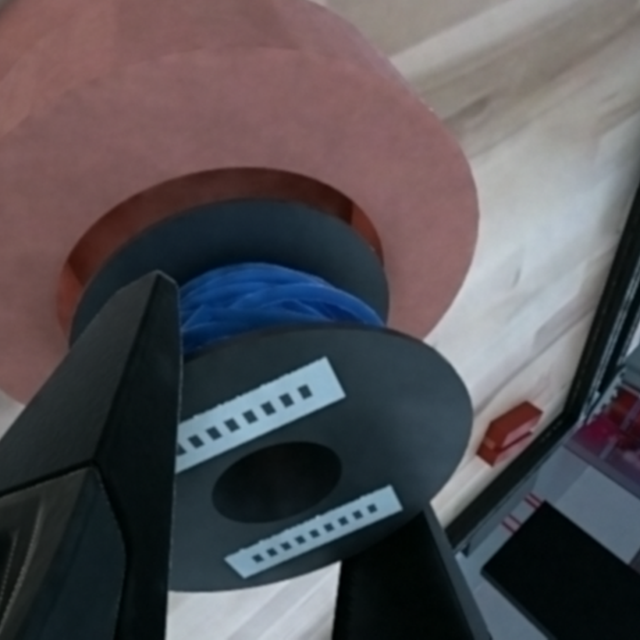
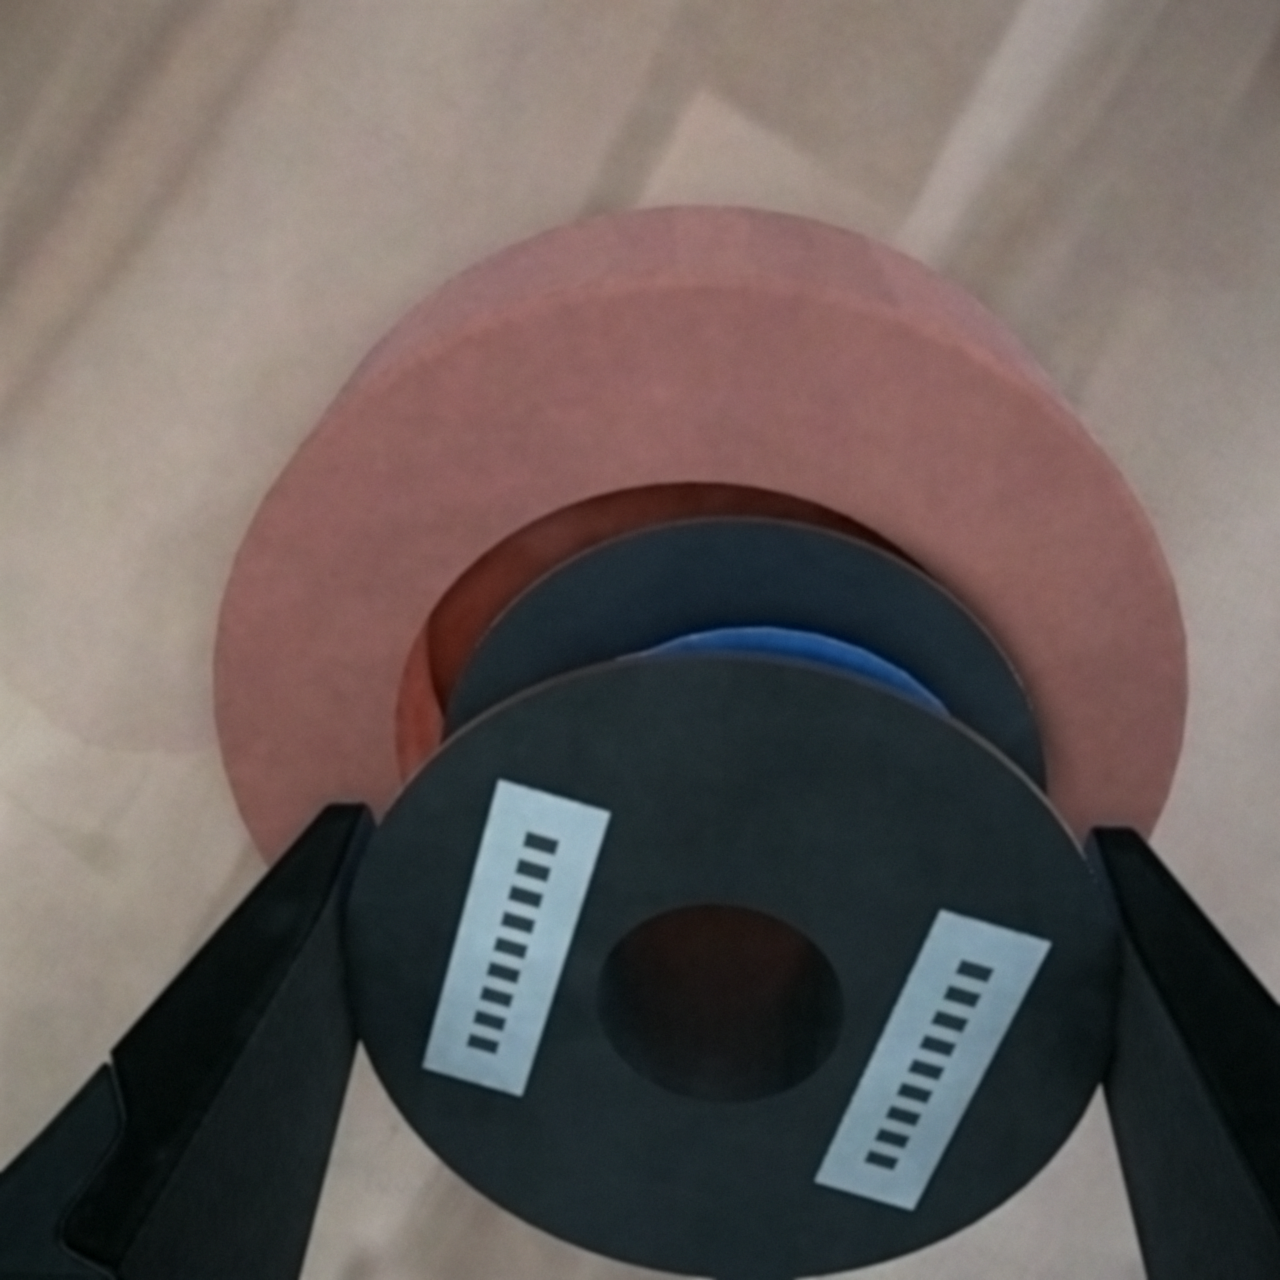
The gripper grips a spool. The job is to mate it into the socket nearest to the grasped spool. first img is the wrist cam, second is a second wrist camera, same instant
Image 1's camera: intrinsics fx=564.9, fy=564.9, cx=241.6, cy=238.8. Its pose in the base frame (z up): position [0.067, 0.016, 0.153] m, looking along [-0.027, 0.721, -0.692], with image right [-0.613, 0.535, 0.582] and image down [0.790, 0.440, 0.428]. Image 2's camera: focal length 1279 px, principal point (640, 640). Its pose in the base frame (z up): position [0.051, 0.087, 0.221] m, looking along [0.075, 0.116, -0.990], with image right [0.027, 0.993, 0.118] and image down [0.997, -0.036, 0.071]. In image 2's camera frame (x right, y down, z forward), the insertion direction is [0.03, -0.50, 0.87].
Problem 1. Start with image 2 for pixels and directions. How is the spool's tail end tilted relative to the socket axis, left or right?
left

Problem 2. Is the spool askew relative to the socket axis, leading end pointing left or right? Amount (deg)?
right, 4°

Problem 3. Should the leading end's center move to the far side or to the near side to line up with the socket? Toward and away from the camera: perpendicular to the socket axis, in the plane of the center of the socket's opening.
near side

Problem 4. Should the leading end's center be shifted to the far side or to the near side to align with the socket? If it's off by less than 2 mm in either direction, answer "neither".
near side

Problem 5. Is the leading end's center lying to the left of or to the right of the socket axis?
right

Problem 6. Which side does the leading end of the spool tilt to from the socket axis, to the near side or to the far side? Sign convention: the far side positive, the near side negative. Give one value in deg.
6

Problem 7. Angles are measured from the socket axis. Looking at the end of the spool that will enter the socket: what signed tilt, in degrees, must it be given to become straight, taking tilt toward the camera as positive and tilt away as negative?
6°
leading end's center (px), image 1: (235, 336)
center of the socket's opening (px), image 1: (226, 303)
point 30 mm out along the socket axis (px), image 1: (251, 423)
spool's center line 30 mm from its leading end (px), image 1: (268, 452)
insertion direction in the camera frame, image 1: [-0.17, -0.65, 0.74]
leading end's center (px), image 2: (734, 801)
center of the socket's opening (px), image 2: (693, 758)
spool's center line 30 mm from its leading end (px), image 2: (722, 962)
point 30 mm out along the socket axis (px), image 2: (693, 931)
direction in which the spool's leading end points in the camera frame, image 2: [0.11, -0.41, 0.91]
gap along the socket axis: 5 mm
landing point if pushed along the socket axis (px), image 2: (733, 775)
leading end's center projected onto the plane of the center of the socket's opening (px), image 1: (231, 318)

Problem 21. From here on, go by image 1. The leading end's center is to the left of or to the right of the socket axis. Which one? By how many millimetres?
0 mm

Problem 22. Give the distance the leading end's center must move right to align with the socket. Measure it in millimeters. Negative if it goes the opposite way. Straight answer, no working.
0

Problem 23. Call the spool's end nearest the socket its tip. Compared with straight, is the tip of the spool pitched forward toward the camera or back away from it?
The tip is pitched back away from the camera.
